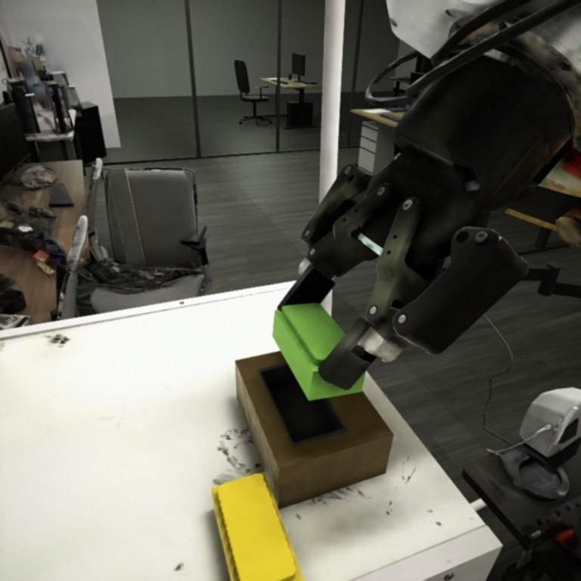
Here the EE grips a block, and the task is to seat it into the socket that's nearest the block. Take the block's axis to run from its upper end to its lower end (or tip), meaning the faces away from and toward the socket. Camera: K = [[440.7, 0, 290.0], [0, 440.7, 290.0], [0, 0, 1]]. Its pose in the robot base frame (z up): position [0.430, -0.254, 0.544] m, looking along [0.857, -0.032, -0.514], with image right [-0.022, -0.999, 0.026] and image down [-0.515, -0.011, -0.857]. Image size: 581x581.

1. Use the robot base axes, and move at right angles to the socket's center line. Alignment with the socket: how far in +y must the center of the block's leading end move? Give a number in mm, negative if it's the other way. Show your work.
Move right ≈ -7.5 mm, along [-0.09, -1.00, 0.00]
Move away from the camera ≈ 4.1 mm, along [1.00, -0.09, 0.00]
y: -7.5 × -1.0 + 4.1 × -0.09 = 7.1 mm
=> 7.1

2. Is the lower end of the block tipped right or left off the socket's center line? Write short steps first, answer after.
Lower end at (313, 361)
20 mm back along its center line: (317, 333)
If it were straight, that would be at (315, 335)
The difference has a component of 2.3 px right
At about 1.72 px/mm, that's 2.3 / 1.72 = 1.3 mm
Its upper end leans asin(1.3 / 20) = 4° that way, so its lower end points left
=> left

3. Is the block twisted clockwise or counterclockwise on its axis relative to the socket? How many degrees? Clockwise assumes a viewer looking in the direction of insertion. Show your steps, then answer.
Across its lower end, its midline runs from (288, 365) to (337, 358)
Matched to the socket, that would run from (288, 365) to (336, 358)
So it's rolled about 1° clockwise
=> 1° clockwise

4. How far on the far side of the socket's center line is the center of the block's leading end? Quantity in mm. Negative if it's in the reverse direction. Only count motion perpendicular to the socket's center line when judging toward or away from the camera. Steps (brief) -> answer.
Lower end at (313, 361), socket at (299, 397)
Gap along the axis ≈ 34.6 mm
Pushed straight in, it lands at (310, 403)
Its miss has a component of 4.6 px towards the camera
Scale that way ≈ 1.12 px/mm
Offset = 4.6 / 1.12 = 4.1 mm
=> -4.1

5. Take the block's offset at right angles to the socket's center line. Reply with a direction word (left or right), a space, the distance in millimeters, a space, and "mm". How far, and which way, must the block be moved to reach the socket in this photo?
left 7.5 mm

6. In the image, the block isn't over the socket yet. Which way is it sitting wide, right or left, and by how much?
Right, 7.5 mm

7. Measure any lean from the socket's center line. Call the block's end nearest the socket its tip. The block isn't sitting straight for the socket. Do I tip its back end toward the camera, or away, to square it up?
Toward

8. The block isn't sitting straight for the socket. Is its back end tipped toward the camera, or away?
Away

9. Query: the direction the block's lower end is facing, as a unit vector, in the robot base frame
[-0.07, 0.07, -0.99]

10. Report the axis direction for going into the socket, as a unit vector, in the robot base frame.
[0.00, 0.00, -1.00]

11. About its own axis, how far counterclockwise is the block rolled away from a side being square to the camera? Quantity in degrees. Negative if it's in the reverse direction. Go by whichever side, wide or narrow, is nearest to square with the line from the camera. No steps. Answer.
27

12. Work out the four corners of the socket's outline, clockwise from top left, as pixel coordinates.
(260, 371), (303, 361), (343, 428), (293, 442)

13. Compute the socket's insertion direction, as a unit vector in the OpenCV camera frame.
[-0.03, 0.86, 0.51]

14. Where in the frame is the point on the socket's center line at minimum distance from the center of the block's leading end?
(301, 356)
